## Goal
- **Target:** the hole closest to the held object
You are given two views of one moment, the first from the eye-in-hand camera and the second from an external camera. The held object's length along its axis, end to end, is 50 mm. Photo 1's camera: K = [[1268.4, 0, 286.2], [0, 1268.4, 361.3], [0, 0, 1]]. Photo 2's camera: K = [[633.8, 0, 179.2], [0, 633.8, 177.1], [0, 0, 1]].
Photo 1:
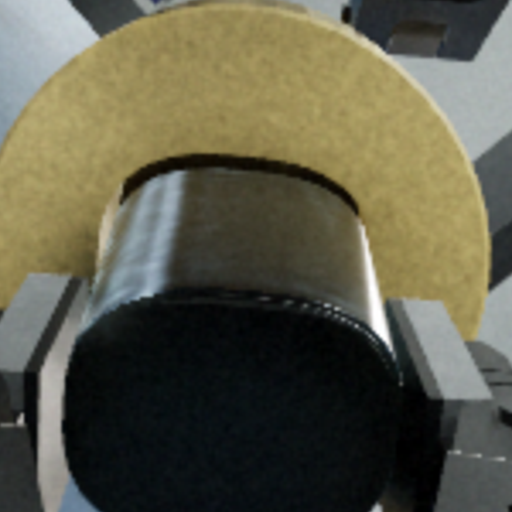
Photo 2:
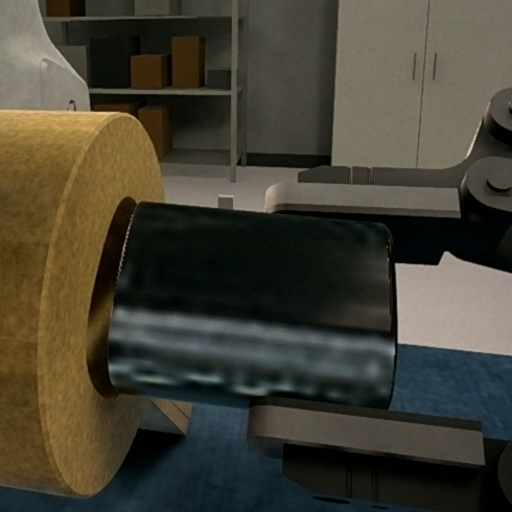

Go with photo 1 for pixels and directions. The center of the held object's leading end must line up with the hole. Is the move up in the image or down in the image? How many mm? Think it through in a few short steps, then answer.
Leading end at (237, 276), hole at (234, 270)
Gap along the axis ≈ 1.9 mm
Pushed straight in, it lands at (237, 273)
Its miss has a component of 2.3 px down in the image
Scale that way ≈ 6.67 px/mm
Offset = 2.3 / 6.67 = 0.3 mm
Answer: Up, 0.3 mm

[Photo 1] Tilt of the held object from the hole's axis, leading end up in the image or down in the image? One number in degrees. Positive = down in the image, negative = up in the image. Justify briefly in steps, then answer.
Leading end at (237, 276)
30 mm back along its center line: (234, 358)
If it were straight, that would be at (232, 335)
The difference has a component of 22.7 px down in the image
At about 7.8 px/mm, that's 22.7 / 7.8 = 2.9 mm
Its tail end leans asin(2.9 / 30) = 6° that way, so its leading end points up in the image
Answer: -6

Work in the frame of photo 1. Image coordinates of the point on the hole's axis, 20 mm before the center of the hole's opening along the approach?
(230, 307)

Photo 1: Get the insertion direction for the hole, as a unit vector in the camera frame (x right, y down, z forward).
[-0.02, -0.31, 0.95]

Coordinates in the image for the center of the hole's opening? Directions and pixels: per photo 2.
(122, 296)

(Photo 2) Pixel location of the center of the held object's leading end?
(131, 295)

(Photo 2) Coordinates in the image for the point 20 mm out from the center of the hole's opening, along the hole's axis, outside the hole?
(218, 305)

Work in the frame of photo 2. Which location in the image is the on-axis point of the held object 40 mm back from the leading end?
(330, 316)

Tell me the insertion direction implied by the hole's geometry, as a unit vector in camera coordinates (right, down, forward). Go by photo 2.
[-0.97, -0.04, 0.23]

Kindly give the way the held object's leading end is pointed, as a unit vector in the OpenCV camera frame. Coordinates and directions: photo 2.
[-0.99, -0.08, 0.14]

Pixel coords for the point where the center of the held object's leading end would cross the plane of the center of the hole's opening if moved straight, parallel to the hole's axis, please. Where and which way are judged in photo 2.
(123, 294)
